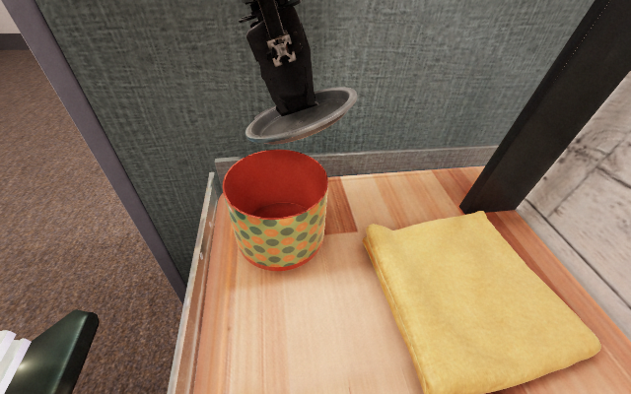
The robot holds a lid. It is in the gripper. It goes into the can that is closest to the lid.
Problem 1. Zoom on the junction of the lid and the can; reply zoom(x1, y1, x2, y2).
zoom(200, 10, 440, 250)
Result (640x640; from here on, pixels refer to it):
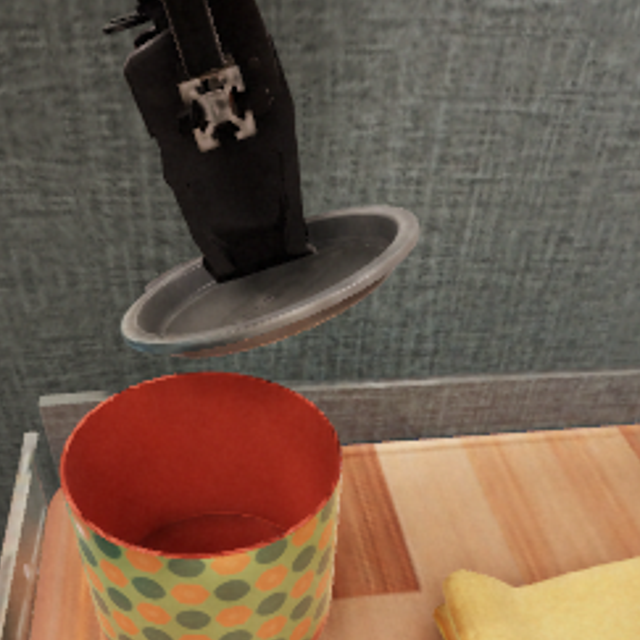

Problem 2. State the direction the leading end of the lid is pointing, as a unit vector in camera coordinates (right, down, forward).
[0.32, 0.78, 0.53]

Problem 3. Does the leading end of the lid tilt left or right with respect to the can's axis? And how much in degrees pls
right, 19 degrees

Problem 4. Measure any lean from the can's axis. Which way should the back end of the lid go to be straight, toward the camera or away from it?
Toward the camera, by 13°.

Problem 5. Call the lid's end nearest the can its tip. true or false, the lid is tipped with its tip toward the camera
true

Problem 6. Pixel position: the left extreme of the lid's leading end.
(156, 341)

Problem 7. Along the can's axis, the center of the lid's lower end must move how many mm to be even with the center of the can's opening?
29.7 mm

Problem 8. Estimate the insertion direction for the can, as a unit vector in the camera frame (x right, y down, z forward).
[-0.03, 0.71, 0.71]

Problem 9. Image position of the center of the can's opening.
(203, 452)

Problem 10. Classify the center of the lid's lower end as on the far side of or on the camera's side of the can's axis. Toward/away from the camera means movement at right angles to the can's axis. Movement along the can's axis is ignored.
far side

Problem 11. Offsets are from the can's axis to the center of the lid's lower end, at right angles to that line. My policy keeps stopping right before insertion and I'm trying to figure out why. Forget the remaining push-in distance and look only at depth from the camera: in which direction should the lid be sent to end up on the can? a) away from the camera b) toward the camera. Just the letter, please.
b

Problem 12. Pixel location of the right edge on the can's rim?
(337, 447)

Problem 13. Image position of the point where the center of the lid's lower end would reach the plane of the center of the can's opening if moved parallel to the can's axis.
(275, 406)

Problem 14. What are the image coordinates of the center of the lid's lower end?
(275, 298)
